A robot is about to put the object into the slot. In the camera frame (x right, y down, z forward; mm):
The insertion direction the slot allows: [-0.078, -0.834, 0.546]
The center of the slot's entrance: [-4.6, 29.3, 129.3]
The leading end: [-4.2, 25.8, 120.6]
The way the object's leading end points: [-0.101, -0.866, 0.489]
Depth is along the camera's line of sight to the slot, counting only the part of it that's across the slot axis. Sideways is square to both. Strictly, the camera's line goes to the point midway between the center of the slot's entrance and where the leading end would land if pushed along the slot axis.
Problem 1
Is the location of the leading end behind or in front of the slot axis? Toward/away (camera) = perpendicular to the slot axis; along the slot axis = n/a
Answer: In front
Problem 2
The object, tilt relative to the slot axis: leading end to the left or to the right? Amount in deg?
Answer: Left, 1°
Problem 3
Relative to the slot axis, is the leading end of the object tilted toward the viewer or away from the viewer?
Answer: Toward
